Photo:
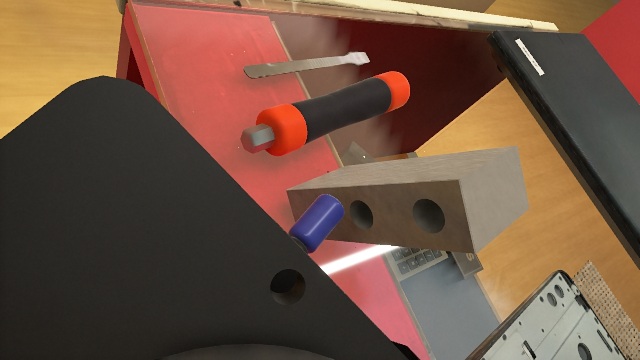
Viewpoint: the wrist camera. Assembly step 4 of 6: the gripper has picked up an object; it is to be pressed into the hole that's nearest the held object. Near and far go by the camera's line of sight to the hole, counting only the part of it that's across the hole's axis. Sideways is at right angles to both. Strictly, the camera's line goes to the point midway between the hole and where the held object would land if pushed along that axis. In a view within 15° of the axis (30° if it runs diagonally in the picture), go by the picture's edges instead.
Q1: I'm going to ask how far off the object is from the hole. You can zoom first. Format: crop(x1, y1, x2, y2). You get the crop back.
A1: crop(260, 120, 410, 270)
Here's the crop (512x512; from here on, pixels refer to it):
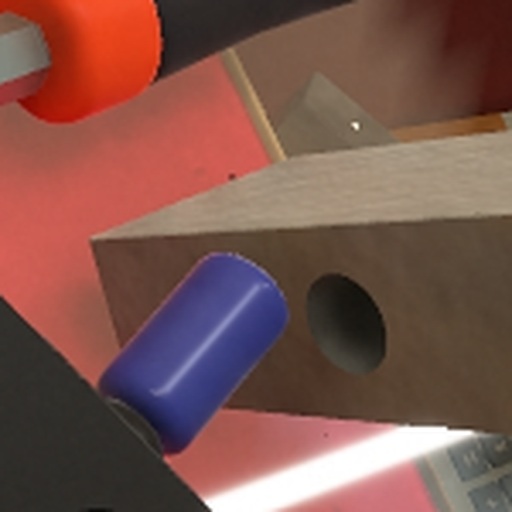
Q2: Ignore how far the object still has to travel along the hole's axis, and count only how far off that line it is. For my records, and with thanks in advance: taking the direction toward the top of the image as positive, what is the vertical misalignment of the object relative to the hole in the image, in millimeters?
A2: +9.8 mm
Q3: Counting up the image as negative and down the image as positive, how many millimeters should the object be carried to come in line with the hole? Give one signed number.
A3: +9.8 mm
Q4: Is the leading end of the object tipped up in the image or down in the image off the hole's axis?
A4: up
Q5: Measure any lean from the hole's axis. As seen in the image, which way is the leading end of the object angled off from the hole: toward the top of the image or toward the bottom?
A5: top
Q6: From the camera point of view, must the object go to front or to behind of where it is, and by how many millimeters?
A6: To behind, 5.6 mm
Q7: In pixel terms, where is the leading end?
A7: [249, 287]
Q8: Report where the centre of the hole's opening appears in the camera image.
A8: [345, 324]
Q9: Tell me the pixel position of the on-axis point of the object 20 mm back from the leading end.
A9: [153, 401]
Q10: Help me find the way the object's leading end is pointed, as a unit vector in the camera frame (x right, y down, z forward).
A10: [0.57, -0.63, 0.52]
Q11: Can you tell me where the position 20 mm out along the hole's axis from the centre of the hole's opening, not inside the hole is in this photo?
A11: [239, 380]
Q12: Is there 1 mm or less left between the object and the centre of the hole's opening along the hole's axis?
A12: no
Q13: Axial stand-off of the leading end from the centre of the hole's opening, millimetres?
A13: 16.4 mm
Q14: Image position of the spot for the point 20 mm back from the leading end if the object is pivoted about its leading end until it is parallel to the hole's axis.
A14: [126, 345]
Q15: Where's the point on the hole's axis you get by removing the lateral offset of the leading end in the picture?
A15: [259, 369]
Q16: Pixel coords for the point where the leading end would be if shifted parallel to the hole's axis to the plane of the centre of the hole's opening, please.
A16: [336, 245]
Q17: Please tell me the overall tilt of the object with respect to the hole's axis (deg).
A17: 22°
